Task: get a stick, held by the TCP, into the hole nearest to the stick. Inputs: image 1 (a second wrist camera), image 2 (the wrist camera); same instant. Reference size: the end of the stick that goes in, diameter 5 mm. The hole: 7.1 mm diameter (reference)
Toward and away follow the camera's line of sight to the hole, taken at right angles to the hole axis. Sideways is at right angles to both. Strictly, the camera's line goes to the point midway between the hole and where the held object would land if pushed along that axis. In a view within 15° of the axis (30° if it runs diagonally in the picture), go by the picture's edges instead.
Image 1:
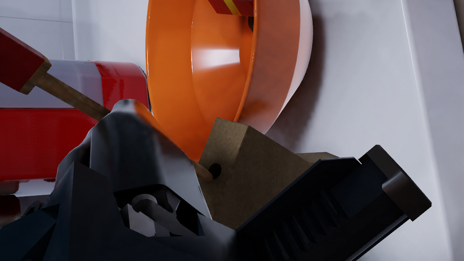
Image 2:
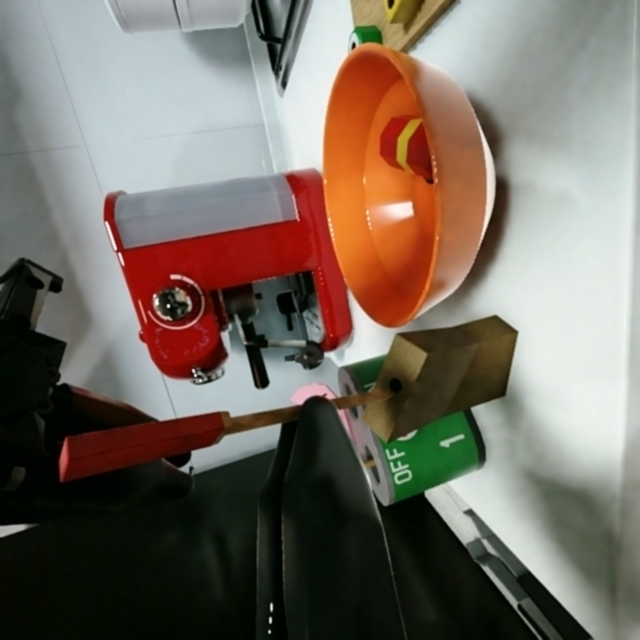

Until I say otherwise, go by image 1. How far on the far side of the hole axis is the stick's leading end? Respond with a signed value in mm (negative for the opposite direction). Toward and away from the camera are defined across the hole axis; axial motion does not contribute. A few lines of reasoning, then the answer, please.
Image 1: leading end at (211, 178), hole at (214, 171)
Image 2: leading end at (392, 392), hole at (395, 385)
Let g be the gap along the axis, d the offset away from image 1's camera, and s the offset downward in image 1
s ≈ 3.4 mm
In image 1 it looks 0.2 mm out along the axis: 0.66 g + 0.75 d - 0.01 s = 0.2
In image 2 it looks 2.9 mm across the axis (down is positive): -0.78 d + 0.63 s = 2.9
Solving: g = 1.5 mm, d = -1.0 mm
Answer: -1.0
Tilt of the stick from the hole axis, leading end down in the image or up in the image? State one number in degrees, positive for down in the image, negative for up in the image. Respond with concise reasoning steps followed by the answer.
Leading end at (211, 178)
50 mm back along its center line: (128, 130)
If it were straight, that would be at (124, 140)
The difference has a component of 11.9 px up in the image
At about 2.89 px/mm, that's 11.9 / 2.89 = 4.1 mm
Its back end leans asin(4.1 / 50) = 5° that way, so its leading end points down in the image
Answer: 5
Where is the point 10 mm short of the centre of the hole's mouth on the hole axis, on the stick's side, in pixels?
(200, 164)
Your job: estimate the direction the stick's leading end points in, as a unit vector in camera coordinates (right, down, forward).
[0.54, 0.41, 0.73]
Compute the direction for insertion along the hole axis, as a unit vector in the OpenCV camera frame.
[0.57, 0.33, 0.75]
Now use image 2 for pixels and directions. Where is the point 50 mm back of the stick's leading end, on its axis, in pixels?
(317, 408)
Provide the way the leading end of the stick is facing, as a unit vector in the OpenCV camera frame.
[0.72, 0.04, 0.69]
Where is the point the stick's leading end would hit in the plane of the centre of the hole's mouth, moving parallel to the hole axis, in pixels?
(394, 392)
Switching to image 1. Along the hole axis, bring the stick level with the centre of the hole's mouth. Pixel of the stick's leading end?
(213, 179)
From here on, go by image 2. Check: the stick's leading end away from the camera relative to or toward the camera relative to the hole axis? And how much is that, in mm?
Away, 2.0 mm
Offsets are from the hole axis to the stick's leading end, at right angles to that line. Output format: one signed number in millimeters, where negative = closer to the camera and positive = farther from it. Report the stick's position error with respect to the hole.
2.0
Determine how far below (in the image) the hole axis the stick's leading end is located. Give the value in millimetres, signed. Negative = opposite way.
2.9
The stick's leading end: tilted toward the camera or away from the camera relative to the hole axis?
Away
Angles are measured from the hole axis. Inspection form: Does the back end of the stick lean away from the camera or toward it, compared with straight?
The back end leans 3° toward the camera.
